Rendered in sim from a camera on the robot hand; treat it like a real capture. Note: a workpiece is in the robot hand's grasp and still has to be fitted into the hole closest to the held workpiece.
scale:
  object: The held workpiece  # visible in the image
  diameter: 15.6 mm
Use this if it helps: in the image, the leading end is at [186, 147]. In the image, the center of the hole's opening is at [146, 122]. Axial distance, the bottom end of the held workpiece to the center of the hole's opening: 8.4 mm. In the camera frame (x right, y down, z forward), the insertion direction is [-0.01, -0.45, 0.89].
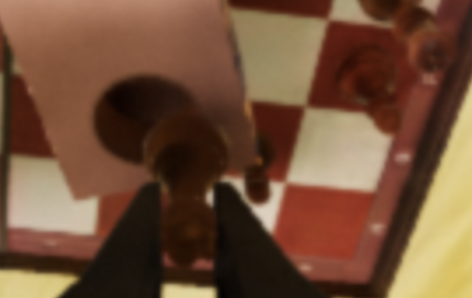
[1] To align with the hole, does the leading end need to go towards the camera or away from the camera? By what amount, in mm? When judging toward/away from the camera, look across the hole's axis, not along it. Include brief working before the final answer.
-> Leading end at [186, 147], hole at [146, 122]
Gap along the axis ≈ 8.4 mm
Pushed straight in, it lands at [185, 120]
Its miss has a component of 1.9 px towards the camera
Scale that way ≈ 4.27 px/mm
Offset = 1.9 / 4.27 = 0.4 mm
Final answer: away, 0.4 mm
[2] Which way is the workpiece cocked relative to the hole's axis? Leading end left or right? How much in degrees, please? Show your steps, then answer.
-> Leading end at [186, 147]
20 mm back along its center line: [188, 224]
If it were straight, that would be at [188, 225]
The difference has a component of 0.6 px left
At about 6.37 px/mm, that's 0.6 / 6.37 = 0.1 mm
Its rear end leans asin(0.1 / 20) = 0° that way
Final answer: 0°
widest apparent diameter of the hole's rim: 106 px
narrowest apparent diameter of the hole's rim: 87 px
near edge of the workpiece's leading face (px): [187, 111]
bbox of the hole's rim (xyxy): [93, 76, 199, 164]
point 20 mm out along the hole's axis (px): [142, 191]
